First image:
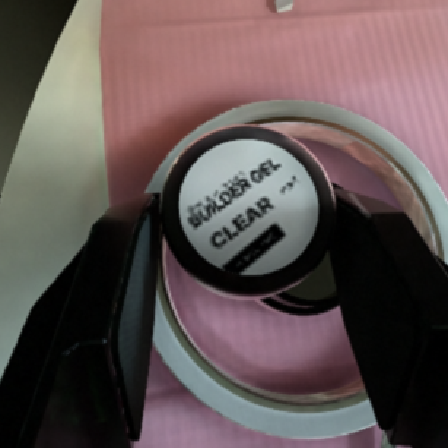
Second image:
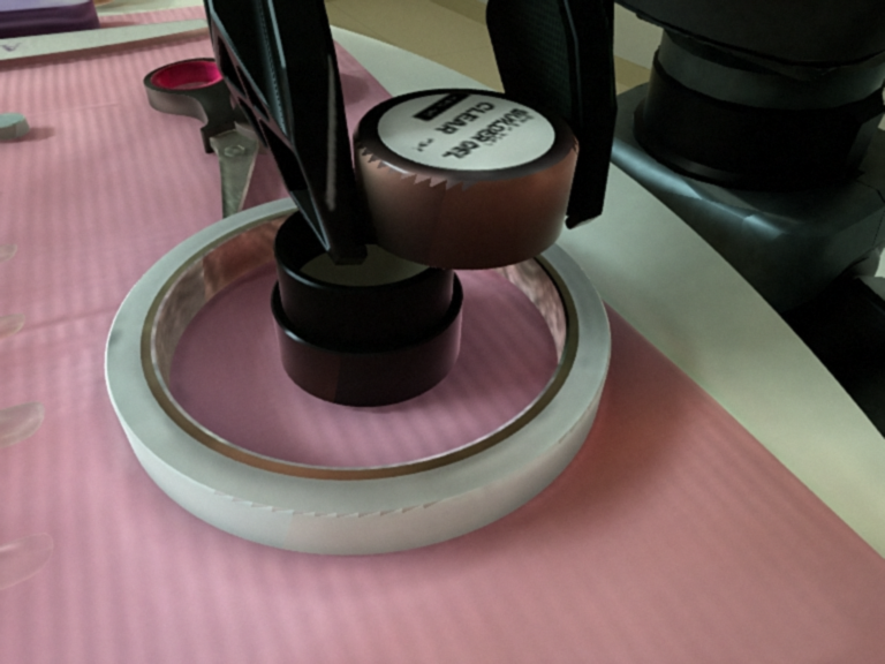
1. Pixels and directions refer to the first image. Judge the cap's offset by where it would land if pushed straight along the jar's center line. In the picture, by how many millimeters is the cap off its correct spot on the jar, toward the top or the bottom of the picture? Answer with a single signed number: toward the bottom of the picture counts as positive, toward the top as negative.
-3.6 mm
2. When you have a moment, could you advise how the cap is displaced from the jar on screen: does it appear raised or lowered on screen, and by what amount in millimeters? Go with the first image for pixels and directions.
Raised, 3.6 mm
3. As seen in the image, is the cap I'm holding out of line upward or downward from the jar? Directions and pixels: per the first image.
upward
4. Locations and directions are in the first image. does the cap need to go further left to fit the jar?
no
